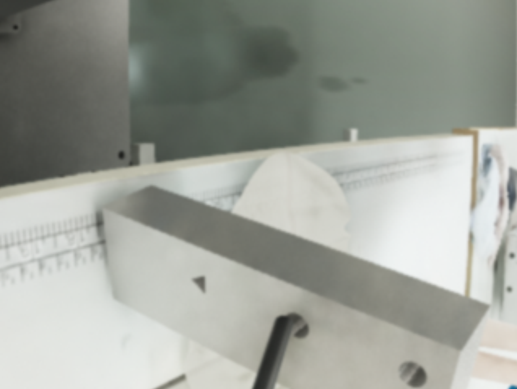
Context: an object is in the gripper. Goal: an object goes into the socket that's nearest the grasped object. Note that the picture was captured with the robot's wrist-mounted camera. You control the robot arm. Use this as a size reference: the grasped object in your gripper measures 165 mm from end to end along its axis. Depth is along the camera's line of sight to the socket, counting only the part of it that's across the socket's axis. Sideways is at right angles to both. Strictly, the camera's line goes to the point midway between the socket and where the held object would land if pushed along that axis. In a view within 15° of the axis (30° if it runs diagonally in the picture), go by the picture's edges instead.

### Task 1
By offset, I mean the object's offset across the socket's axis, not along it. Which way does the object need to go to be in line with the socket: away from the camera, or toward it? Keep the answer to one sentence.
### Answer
It needs to go toward the camera.

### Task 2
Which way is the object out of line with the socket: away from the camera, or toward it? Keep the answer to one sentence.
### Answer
It is out of line away from the camera.

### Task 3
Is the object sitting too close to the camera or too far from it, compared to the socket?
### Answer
Too far

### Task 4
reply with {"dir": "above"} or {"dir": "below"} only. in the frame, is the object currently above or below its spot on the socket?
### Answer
{"dir": "above"}

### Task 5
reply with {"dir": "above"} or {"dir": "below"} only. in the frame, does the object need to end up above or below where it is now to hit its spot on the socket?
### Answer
{"dir": "below"}

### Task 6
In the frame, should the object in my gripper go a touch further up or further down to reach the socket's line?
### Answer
down

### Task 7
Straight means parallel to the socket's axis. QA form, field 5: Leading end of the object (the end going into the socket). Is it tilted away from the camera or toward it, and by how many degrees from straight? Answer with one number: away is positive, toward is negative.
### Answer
10°

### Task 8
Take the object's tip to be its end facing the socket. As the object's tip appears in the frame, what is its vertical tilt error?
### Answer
Tip tilted up
